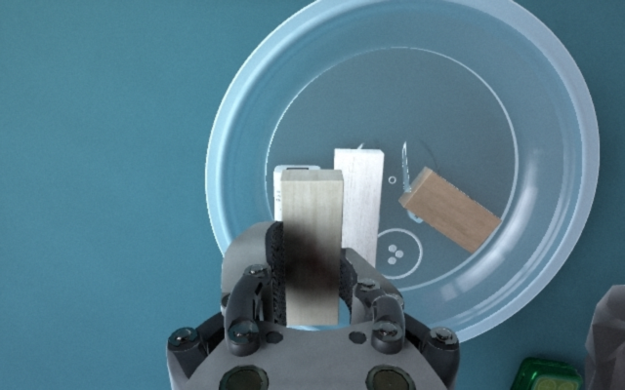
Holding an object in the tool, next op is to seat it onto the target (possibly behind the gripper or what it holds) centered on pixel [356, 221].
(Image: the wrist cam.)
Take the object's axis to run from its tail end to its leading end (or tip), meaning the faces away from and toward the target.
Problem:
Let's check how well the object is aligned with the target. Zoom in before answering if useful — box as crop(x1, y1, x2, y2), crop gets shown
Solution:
crop(130, 60, 460, 390)
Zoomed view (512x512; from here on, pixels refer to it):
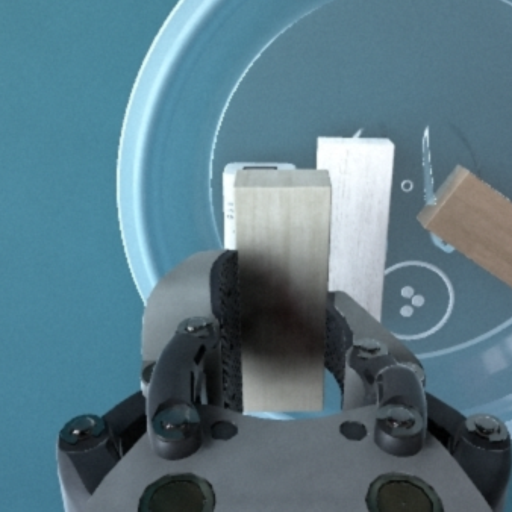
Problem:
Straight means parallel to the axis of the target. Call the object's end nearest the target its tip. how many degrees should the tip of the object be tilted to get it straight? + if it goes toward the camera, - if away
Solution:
-9°
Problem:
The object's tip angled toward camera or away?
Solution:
toward
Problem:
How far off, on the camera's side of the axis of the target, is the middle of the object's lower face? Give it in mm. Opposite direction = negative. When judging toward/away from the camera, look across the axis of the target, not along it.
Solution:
6
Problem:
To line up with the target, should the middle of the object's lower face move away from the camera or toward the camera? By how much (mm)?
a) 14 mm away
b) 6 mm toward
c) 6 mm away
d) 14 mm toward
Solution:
c
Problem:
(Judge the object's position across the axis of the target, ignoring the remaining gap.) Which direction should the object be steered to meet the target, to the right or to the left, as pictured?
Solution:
It should be steered to the right.
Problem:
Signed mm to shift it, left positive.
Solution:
-28 mm
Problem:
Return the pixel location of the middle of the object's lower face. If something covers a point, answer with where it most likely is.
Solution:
(282, 286)
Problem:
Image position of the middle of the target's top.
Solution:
(351, 250)
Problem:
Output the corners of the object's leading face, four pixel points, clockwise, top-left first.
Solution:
(235, 169), (328, 168), (320, 383), (244, 384)
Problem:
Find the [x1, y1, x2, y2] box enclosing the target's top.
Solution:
[310, 142, 396, 347]
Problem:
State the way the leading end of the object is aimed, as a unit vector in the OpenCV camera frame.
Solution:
[-0.01, -0.44, 0.90]
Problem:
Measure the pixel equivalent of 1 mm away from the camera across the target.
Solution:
2.2
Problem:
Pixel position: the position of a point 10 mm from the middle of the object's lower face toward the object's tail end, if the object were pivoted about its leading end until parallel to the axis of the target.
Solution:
(282, 299)
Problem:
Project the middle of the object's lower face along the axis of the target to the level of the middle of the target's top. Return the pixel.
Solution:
(282, 248)
